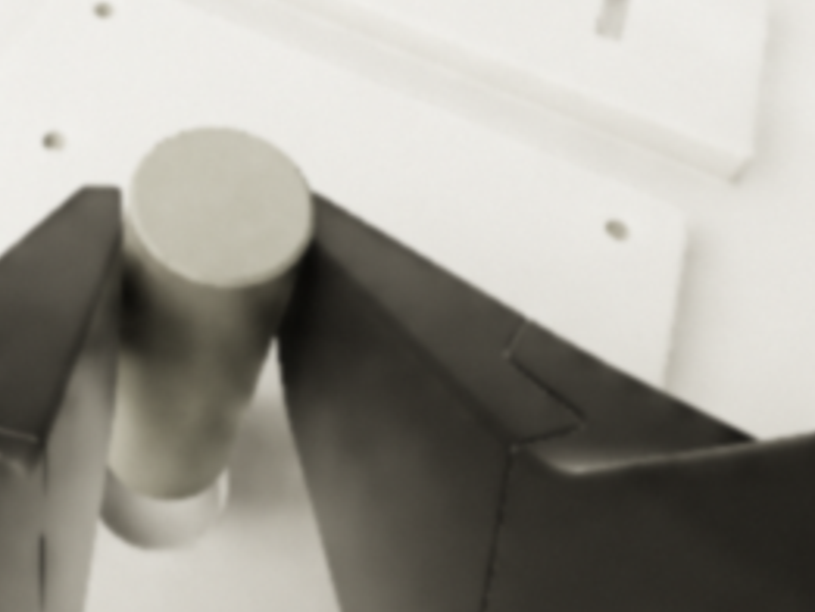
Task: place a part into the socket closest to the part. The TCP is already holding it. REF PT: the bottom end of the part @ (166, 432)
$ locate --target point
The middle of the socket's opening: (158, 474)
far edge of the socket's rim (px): (172, 407)
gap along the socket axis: 7.5 mm
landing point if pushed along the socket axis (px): (161, 457)

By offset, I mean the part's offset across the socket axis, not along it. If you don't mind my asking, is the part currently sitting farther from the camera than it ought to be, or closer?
farther

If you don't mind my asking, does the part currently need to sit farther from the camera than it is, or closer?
closer
